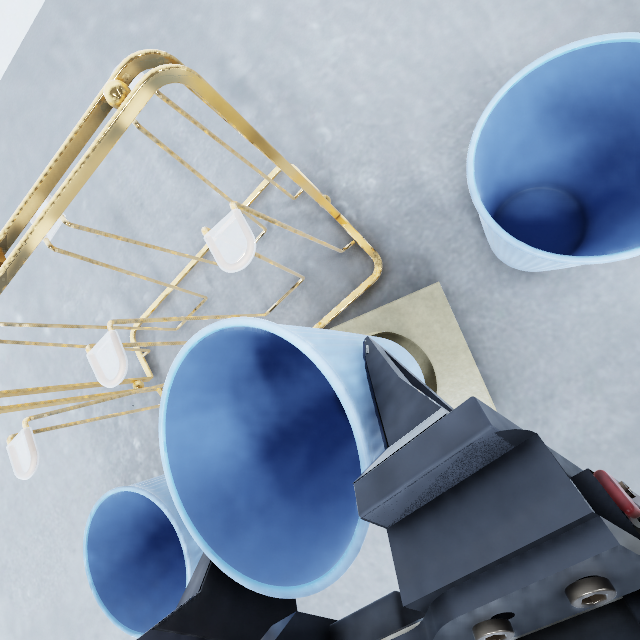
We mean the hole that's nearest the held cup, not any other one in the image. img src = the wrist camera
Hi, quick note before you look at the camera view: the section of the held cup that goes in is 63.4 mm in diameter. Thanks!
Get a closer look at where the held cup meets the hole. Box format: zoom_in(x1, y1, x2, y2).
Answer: zoom_in(200, 210, 530, 540)
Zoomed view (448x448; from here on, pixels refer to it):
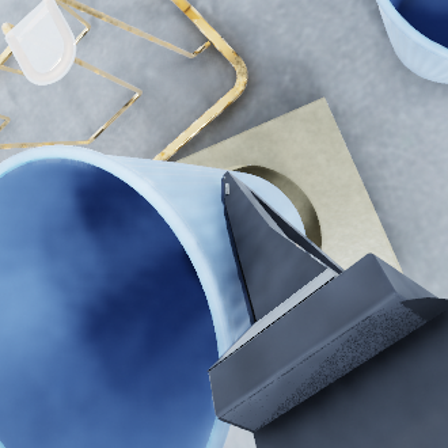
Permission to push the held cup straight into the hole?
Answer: No. Tilt the held cup's back end 9.4° right and 3.6° up in the image, pivoting on its leading end. Move the held cup 1.0 mm left and 1.1 mm down in the image. Then guide it straight in.
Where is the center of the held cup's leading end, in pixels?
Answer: [239, 240]
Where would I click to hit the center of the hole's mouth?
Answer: [247, 235]
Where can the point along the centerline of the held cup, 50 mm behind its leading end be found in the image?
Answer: [180, 269]
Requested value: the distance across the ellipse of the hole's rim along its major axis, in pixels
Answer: 146 px
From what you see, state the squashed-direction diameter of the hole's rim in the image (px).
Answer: 137 px
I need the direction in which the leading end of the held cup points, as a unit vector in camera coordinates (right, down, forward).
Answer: [0.52, -0.03, 0.86]
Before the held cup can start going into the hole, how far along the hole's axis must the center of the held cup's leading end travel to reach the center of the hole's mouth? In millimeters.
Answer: Unclear when looking along the axis: about 7 to 31 mm. A look from the side would help.
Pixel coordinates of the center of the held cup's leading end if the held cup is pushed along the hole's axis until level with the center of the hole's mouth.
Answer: [249, 233]
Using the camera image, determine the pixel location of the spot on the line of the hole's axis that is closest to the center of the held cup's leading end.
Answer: [236, 242]
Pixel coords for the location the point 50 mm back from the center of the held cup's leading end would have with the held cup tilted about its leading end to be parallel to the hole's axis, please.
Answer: [204, 262]
